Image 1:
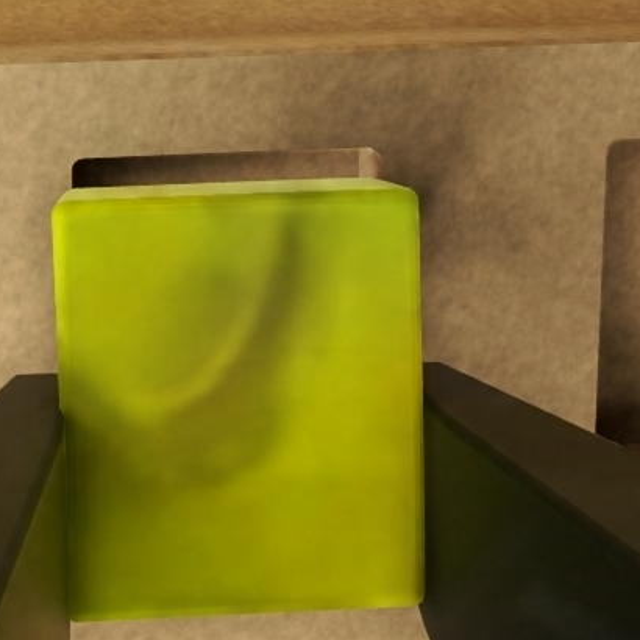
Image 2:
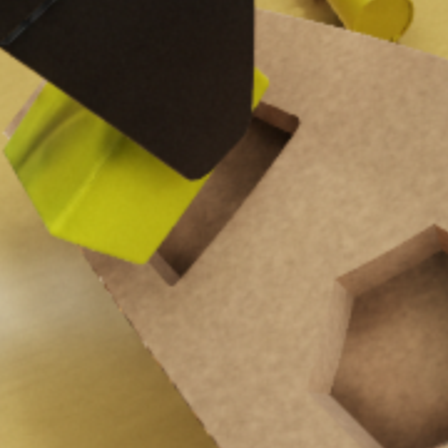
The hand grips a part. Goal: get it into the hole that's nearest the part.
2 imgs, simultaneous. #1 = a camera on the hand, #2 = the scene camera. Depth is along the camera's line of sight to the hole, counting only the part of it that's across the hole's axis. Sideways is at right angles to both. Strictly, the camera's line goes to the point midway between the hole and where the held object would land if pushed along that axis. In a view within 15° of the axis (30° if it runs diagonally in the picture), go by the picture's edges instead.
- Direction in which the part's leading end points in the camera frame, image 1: [0.00, -0.10, 1.00]
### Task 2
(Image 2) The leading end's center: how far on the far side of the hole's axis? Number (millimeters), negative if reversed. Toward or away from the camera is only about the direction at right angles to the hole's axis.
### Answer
-1.7
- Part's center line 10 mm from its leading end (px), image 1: (236, 392)
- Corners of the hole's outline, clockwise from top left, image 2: (199, 72), (303, 120), (171, 290), (98, 203)
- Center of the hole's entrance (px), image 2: (189, 168)
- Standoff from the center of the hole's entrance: 9.9 mm
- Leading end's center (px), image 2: (163, 143)
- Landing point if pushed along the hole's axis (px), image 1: (210, 333)
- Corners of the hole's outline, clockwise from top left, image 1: (68, 157), (383, 146), (382, 493), (81, 502)
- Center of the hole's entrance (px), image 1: (228, 329)
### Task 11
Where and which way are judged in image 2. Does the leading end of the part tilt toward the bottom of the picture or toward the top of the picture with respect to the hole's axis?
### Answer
Up
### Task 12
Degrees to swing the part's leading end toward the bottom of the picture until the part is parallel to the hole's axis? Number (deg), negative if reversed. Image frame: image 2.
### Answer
4
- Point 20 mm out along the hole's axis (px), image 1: (256, 397)
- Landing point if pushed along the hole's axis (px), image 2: (196, 170)
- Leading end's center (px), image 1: (221, 364)
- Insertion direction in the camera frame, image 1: [0.01, -0.17, 0.98]
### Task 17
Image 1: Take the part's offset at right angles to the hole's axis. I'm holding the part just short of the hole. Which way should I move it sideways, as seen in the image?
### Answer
Right.
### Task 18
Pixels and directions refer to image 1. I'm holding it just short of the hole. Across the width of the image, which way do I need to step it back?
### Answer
To the right.
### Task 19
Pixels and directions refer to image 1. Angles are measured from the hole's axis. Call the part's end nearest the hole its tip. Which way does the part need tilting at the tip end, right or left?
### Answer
Right
